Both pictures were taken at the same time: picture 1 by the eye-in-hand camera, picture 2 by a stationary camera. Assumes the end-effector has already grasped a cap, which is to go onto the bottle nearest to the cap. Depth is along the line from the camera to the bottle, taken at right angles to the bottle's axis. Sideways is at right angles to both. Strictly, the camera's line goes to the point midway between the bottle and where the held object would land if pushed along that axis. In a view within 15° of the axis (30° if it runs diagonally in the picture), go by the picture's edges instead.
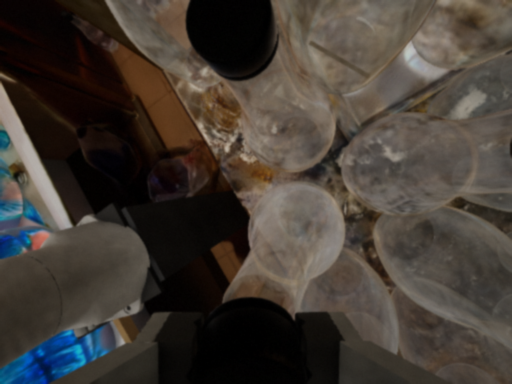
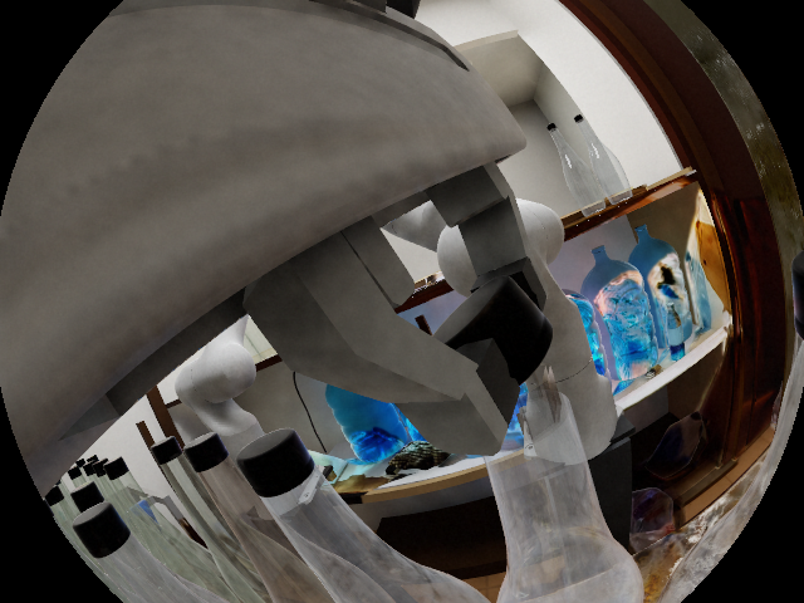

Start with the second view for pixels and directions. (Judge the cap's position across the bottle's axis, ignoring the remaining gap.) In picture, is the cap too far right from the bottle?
Yes
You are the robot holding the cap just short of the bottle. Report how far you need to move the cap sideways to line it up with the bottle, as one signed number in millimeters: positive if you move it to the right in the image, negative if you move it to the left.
-1.3 mm
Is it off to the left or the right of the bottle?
right
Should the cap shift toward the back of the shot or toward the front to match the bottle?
Toward the back
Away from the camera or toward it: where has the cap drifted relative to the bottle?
Toward it
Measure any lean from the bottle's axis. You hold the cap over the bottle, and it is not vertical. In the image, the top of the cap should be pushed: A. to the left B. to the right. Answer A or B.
B
